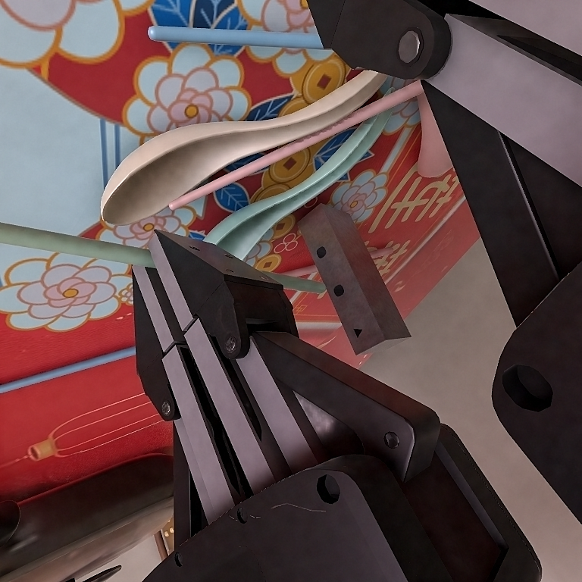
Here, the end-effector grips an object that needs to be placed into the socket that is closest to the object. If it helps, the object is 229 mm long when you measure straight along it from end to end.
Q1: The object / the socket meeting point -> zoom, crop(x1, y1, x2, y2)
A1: crop(270, 260, 370, 360)
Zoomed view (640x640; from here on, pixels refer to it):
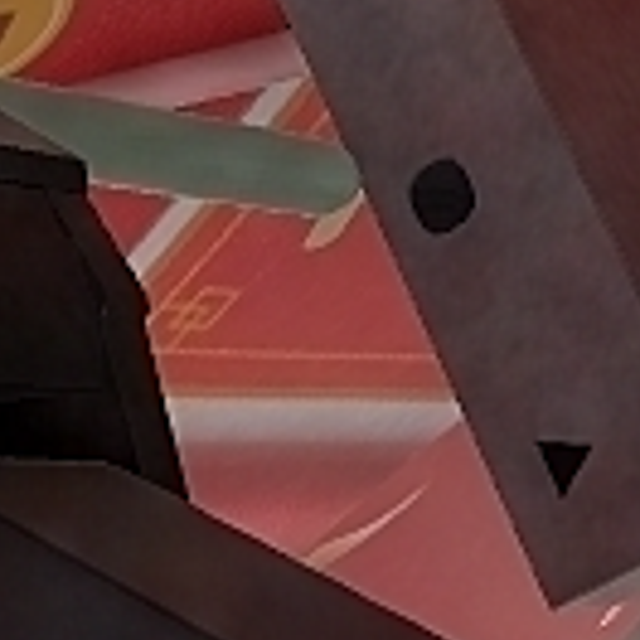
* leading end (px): [339, 181]
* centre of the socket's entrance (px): [442, 196]
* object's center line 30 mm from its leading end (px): [126, 145]
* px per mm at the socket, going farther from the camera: 9.1
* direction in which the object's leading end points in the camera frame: [0.61, 0.09, 0.79]
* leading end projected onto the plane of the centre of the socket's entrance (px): [468, 192]
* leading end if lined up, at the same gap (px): [311, 186]

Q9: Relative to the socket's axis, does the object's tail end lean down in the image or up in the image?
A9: up

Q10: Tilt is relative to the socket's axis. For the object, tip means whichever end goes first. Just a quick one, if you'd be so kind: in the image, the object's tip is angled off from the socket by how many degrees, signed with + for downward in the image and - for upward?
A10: +3°

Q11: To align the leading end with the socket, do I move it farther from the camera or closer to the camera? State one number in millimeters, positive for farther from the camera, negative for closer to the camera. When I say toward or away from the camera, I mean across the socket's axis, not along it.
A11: +2.8

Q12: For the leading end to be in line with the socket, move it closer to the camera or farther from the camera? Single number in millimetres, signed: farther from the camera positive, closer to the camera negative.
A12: +2.8

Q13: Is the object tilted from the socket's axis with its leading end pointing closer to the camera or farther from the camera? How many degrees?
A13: farther, 1°

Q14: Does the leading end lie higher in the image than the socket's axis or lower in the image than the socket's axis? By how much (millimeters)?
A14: higher, 0.6 mm
